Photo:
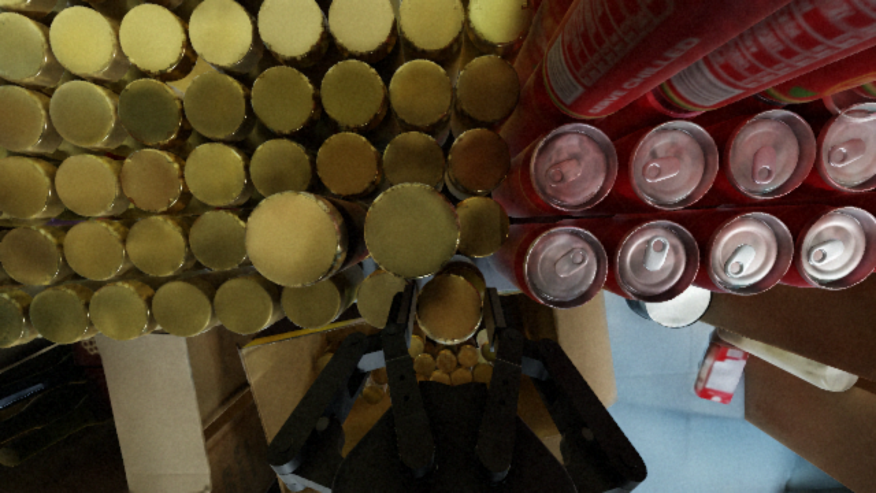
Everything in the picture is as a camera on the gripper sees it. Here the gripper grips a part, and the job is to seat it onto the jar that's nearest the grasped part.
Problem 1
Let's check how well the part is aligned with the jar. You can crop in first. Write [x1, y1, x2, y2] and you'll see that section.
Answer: [370, 210, 530, 370]
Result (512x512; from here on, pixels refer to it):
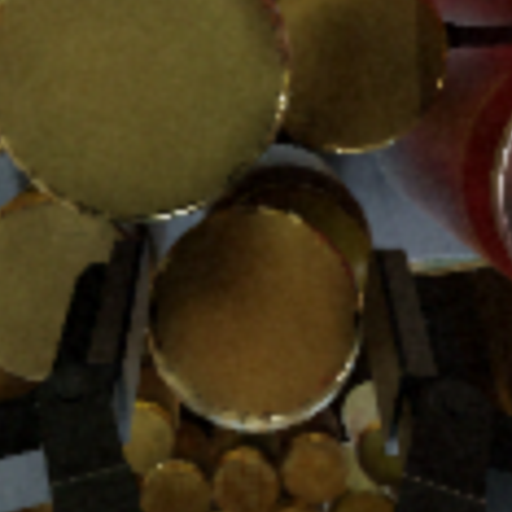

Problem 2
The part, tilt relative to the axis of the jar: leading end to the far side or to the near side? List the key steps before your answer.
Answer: Leading end at (253, 317)
10 mm back along its center line: (255, 308)
If it were straight, that would be at (255, 332)
The difference has a component of 21.1 px to the near side
At about 4.25 px/mm, that's 21.1 / 4.25 = 5.0 mm
Its tail end leans asin(5.0 / 10) = 30° that way, so its leading end points to the far side
Answer: far side

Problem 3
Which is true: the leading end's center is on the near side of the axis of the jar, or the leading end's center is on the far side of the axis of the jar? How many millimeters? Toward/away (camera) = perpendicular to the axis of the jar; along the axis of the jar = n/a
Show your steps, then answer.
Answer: Leading end at (253, 317), jar at (292, 274)
Gap along the axis ≈ 16.2 mm
Pushed straight on, it lands at (250, 296)
Its miss has a component of 12.4 px to the far side
Scale that way ≈ 3.75 px/mm
Offset = 12.4 / 3.75 = 3.3 mm
Answer: far side, 3.3 mm

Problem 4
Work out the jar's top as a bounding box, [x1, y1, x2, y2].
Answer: [208, 191, 376, 356]

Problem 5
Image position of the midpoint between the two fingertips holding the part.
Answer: (257, 287)

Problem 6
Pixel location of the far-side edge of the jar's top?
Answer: (308, 354)

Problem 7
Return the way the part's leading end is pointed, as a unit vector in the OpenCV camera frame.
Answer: [0.00, 0.42, 0.91]

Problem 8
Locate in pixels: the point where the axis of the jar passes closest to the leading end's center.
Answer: (298, 294)
